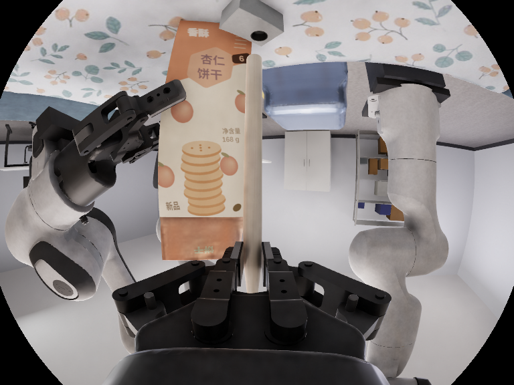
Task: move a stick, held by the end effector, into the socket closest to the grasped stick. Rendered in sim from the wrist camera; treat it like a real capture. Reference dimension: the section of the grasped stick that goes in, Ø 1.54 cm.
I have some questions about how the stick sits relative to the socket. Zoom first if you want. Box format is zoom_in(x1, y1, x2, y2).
zoom_in(200, 0, 330, 130)
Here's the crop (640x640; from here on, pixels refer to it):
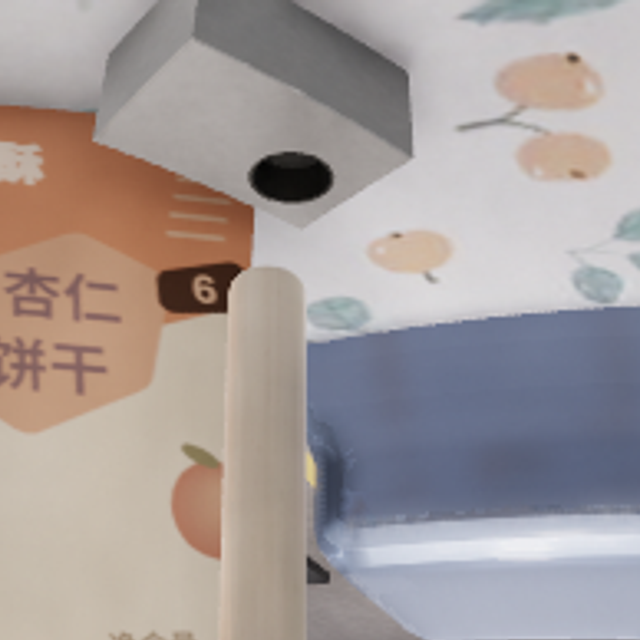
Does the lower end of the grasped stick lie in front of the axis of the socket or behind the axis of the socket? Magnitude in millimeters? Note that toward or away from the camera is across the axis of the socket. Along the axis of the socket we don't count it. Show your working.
Leading end at [267, 279], socket at [291, 178]
Gap along the axis ≈ 37.0 mm
Pushed straight in, it lands at [272, 157]
Its miss has a component of 20.4 px toward the viewer
Scale that way ≈ 2.75 px/mm
Offset = 20.4 / 2.75 = 7.4 mm
Final answer: 7.4 mm in front
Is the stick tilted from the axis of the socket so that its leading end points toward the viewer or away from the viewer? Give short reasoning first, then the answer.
If it were straight, the stick would be seen about 54° from end-on
It's seen about 48° from end-on
Its back end leans 54 - 48 = 6° toward the viewer, so its leading end points away from the viewer
Final answer: Away
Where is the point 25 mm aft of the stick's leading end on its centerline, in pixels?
[266, 370]
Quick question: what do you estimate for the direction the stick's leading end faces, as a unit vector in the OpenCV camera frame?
[0.01, -1.00, 0.02]
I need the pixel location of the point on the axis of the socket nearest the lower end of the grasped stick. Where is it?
[288, 299]
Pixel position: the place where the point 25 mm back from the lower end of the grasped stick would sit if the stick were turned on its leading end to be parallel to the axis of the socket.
[264, 378]
